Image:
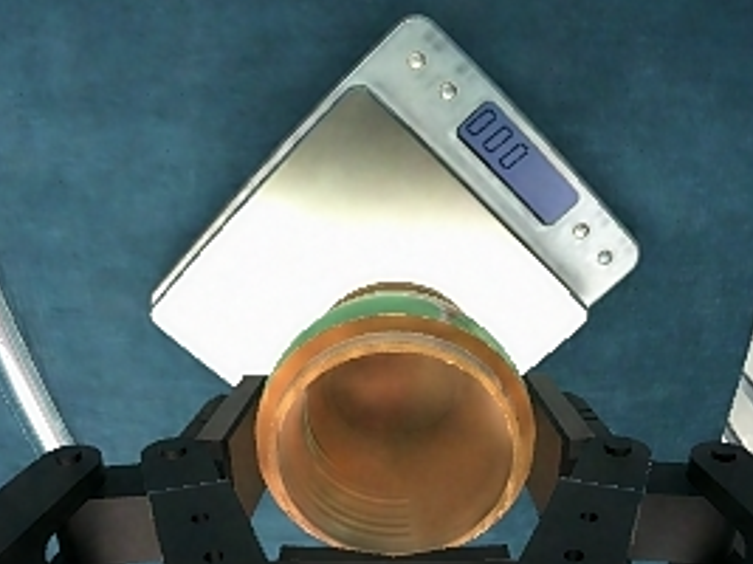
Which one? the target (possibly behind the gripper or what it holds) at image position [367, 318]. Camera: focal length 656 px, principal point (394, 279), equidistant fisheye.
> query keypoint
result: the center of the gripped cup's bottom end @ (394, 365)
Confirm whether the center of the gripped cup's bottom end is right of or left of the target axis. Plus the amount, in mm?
Right, 8.1 mm
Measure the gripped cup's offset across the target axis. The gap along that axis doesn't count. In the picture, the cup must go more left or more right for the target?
More left
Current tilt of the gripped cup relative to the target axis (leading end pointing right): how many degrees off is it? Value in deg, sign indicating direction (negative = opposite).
1
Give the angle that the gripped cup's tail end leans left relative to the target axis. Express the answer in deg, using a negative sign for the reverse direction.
1
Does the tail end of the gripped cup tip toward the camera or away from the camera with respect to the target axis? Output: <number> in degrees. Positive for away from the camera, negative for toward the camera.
-10
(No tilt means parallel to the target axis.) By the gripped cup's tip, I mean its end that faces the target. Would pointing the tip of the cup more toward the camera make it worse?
No
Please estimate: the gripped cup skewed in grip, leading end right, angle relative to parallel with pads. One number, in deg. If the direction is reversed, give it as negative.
0
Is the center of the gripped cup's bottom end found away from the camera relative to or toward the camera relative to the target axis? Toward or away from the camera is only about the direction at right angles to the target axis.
Away
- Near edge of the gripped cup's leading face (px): (397, 280)
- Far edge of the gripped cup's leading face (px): (392, 443)
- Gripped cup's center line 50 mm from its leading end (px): (395, 458)
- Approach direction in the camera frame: [-0.01, -0.42, 0.91]
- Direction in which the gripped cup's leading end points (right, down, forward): [0.00, -0.25, 0.97]
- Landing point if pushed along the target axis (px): (394, 330)
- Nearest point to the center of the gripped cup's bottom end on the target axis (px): (365, 353)
